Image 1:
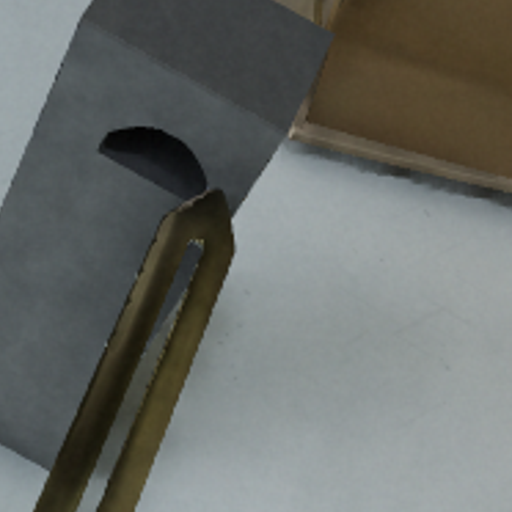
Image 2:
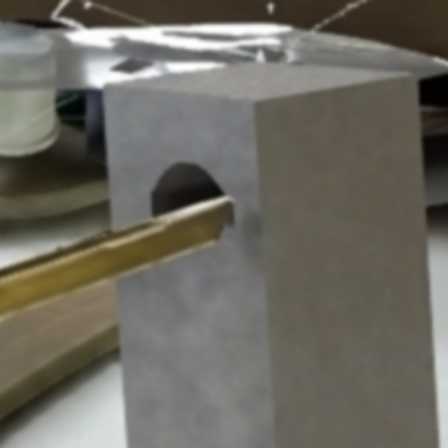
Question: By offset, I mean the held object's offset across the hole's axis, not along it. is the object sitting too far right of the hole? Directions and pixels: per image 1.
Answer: yes

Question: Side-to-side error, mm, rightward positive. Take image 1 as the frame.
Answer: 8 mm

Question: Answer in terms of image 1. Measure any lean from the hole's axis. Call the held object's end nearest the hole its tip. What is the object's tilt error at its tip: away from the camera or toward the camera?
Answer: The tip is off by 7° toward the camera.

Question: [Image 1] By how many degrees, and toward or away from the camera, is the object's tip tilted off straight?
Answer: 7 degrees, toward the camera.
